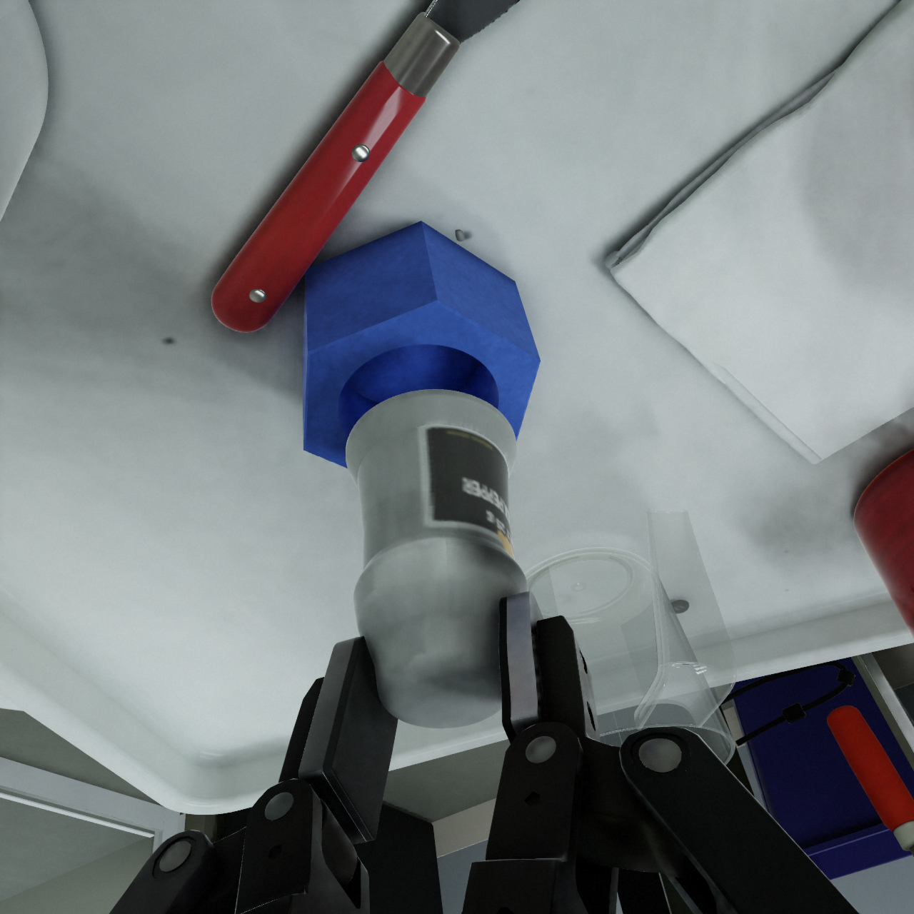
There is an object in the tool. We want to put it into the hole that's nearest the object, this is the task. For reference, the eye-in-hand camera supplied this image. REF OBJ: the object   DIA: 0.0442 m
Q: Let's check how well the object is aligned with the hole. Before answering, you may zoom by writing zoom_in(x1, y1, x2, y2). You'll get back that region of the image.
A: zoom_in(250, 240, 800, 790)
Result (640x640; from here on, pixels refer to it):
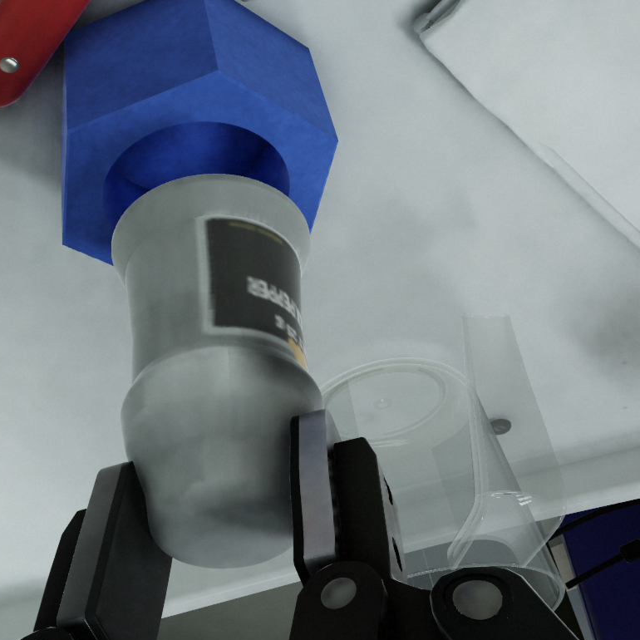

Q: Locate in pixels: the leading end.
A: [211, 245]

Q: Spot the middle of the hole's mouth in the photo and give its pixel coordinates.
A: [196, 195]

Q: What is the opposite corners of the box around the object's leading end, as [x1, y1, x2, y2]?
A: [111, 171, 308, 308]

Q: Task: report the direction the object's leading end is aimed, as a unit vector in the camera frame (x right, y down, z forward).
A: [-0.07, -0.73, 0.68]

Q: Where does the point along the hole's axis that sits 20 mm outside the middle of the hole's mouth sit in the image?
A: [206, 256]

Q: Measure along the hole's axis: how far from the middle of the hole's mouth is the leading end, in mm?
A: 18.8 mm

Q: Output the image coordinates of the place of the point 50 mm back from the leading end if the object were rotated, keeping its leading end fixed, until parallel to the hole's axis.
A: [242, 435]

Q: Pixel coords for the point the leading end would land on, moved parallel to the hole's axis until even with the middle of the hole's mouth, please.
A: [201, 188]

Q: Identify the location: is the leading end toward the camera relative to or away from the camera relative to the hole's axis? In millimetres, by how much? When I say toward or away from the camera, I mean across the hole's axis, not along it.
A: Toward, 2.1 mm

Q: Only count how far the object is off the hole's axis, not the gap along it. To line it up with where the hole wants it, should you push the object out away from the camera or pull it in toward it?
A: Push out

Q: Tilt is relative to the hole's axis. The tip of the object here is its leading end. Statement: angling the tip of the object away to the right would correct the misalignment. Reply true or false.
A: false

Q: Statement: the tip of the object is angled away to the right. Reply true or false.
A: true
